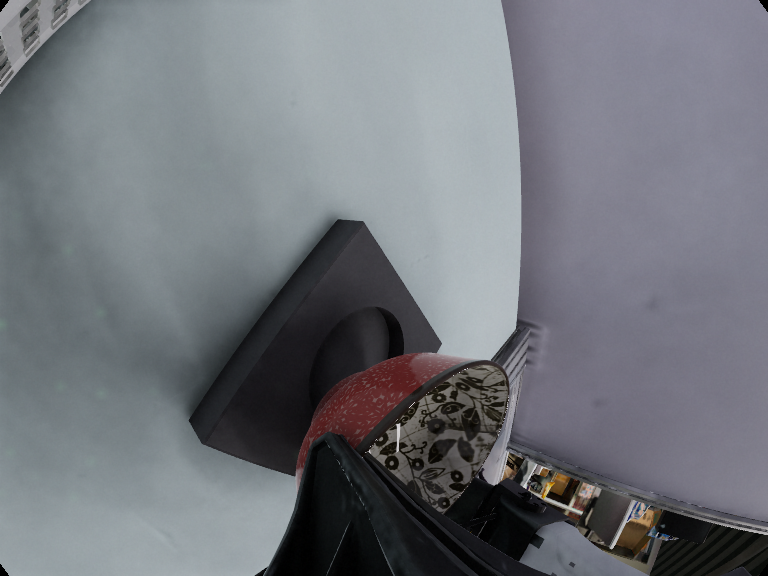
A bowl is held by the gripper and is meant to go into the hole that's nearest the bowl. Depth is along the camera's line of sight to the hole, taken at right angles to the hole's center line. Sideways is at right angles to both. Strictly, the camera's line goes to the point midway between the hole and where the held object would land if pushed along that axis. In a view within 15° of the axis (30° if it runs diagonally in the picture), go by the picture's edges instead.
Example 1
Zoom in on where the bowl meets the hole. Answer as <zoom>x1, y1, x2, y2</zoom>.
<zoom>160, 230, 480, 550</zoom>
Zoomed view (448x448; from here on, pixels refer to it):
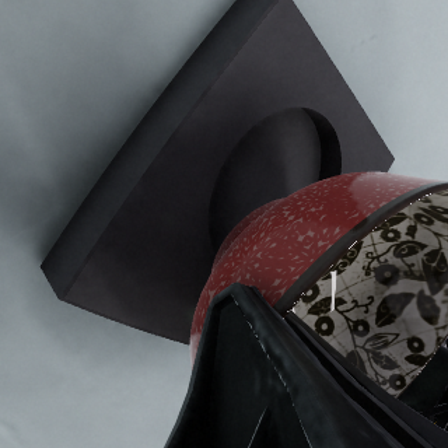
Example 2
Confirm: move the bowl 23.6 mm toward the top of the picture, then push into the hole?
No. Tilt the bowl's back end 7.5 degrees toward the top of the picture and 2.2 degrees to the far side, pivoting on its leading end. Then make that move, and guide it straight in.
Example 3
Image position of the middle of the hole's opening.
[283, 195]
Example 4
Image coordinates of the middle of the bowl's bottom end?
[270, 256]
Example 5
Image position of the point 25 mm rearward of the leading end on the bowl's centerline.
[312, 293]
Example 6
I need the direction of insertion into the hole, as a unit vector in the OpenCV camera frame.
[-0.73, -0.20, 0.65]
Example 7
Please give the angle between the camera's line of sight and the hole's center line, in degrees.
51.0
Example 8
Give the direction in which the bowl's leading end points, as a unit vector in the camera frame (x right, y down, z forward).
[-0.64, -0.28, 0.71]
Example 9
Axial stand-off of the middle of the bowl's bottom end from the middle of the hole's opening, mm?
10.6 mm
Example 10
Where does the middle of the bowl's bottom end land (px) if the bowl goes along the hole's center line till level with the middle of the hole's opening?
[252, 244]
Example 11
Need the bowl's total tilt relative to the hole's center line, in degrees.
7.9
